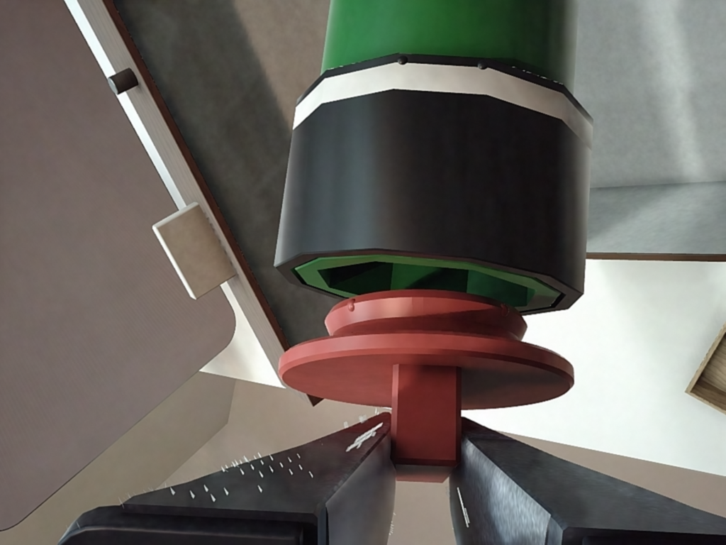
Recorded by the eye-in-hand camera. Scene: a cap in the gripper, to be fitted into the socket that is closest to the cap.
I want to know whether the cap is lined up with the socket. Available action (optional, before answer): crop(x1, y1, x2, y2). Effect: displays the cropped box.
crop(220, 115, 650, 545)
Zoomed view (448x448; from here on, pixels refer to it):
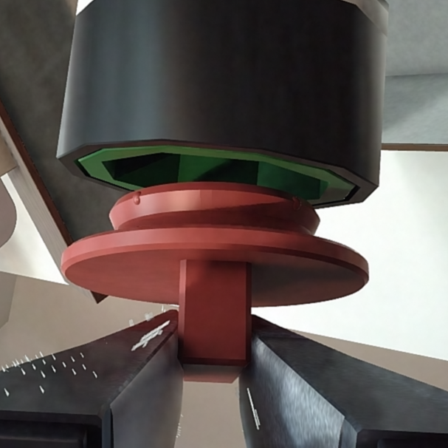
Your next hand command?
Tilt the cap's rear end 4° left and 7° to the far side, pivoting on its leading end. Shift the cap 2.5 mm to the near side. Then guide it straight in.
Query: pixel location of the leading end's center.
(213, 212)
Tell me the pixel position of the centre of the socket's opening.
(213, 181)
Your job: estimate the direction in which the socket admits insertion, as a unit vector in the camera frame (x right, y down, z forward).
[0.11, -0.97, 0.20]
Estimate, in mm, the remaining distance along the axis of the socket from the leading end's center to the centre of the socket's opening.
5.8 mm
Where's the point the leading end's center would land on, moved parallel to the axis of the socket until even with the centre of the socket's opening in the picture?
(216, 184)
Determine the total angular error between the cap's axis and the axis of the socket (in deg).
8°
